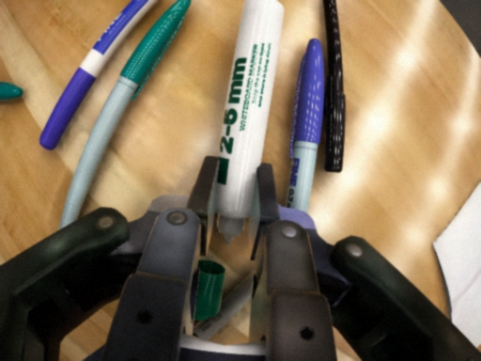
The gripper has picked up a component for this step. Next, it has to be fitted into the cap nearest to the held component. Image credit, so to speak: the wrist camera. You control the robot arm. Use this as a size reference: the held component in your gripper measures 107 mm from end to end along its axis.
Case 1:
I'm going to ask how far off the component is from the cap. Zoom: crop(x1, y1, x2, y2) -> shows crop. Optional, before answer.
crop(140, 140, 300, 300)
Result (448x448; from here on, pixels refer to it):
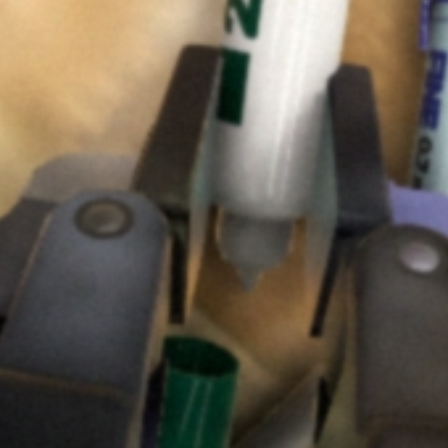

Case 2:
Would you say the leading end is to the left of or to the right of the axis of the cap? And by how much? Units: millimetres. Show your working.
Leading end at [247, 291], cap at [194, 355]
Gap along the axis ≈ 11.9 mm
Pushed straight in, it lands at [230, 356]
Its miss has a component of 35.4 px to the right
Scale that way ≈ 6.17 px/mm
Offset = 35.4 / 6.17 = 5.7 mm
Answer: 5.7 mm right

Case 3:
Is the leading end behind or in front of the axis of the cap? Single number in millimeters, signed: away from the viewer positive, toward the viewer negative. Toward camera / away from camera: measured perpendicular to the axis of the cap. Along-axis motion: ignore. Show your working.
Leading end at [247, 291], cap at [194, 355]
Gap along the axis ≈ 11.9 mm
Pushed straight in, it lands at [230, 356]
Its miss has a component of 8.2 px away from the viewer
Scale that way ≈ 2.52 px/mm
Offset = 8.2 / 2.52 = 3.3 mm
Answer: 3.3

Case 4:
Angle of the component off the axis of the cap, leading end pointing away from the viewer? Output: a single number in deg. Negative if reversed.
8
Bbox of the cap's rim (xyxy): [151, 336, 236, 377]
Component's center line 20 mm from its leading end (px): [265, 173]
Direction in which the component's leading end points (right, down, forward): [-0.15, 0.97, 0.19]
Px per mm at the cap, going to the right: 6.3
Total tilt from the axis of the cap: 9 deg
